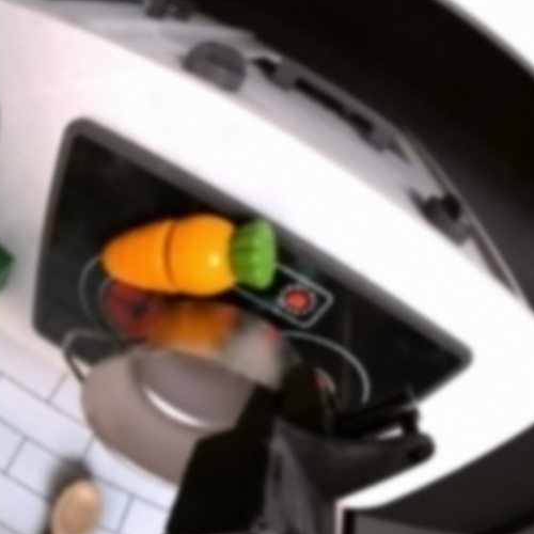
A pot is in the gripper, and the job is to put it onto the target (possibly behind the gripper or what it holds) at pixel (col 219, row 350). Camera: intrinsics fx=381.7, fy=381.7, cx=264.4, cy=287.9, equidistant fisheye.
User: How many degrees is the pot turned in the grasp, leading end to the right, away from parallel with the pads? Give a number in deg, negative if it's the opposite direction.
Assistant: 5

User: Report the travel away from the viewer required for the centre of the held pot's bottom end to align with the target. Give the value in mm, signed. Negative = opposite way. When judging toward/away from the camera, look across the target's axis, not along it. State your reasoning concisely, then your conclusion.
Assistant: Leading end at (214, 372), target at (219, 350)
Gap along the axis ≈ 25.3 mm
Pushed straight on, it lands at (225, 342)
Its miss has a component of 8.9 px toward the viewer
Scale that way ≈ 1.04 px/mm
Offset = 8.9 / 1.04 = 8.6 mm
Final answer: 8.6

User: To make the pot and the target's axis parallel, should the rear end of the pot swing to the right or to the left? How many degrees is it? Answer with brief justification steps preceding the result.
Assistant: Leading end at (214, 372)
50 mm back along its center line: (192, 439)
If it were straight, that would be at (189, 443)
The difference has a component of 1.5 px to the right
At about 1.99 px/mm, that's 1.5 / 1.99 = 0.8 mm
Its rear end leans asin(0.8 / 50) = 1° that way, so its leading end points to the left
Final answer: 1° left

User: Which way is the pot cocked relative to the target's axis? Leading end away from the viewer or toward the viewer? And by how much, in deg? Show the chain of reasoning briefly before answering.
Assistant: If it were straight, the pot would be seen about 52° from end-on
It's seen about 47° from end-on
Its rear end leans 52 - 47 = 5° toward the viewer, so its leading end points away from the viewer
Final answer: 5° away
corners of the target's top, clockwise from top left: (74, 130), (465, 361), (308, 467), (37, 329)
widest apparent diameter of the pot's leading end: 170 px
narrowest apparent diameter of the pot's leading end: 118 px
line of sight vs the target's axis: 48°
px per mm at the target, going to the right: 1.5
